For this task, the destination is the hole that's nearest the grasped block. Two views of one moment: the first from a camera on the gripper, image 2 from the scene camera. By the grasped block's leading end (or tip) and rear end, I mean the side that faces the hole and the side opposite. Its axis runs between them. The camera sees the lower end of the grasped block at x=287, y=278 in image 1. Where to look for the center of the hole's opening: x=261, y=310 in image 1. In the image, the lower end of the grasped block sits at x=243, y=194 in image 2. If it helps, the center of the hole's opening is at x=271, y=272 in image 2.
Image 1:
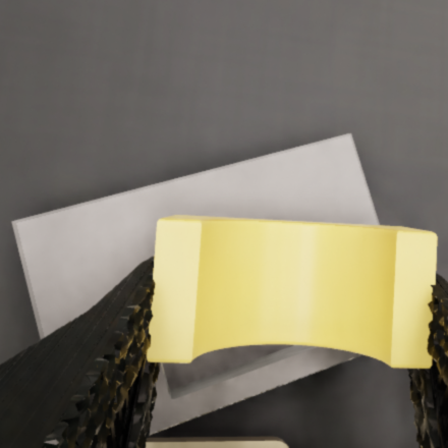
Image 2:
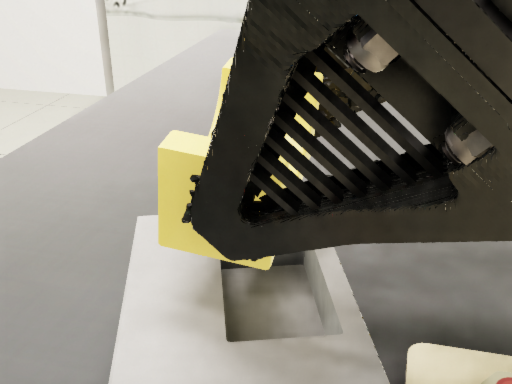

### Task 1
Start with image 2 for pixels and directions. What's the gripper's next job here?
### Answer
Tilt the grasped block's rear end 5.4° left and 8.3° away from the camera, pivoting on its leading end. Turn it 19.3° counterclockwise, as seen from its rear end. Shift the grasped block 7.8 mm right and 4.6 mm toward the camera. Then guide it straight in.
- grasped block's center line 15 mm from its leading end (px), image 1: x=292, y=286
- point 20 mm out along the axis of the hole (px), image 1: x=273, y=313
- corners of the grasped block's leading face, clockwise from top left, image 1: x=172, y=214, x=404, y=226, x=399, y=340, x=163, y=334
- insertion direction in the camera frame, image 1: [-0.25, 0.19, 0.95]
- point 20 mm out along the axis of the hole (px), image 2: x=271, y=211
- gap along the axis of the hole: 23.2 mm
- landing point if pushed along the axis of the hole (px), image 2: x=245, y=264
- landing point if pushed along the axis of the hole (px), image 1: x=272, y=278
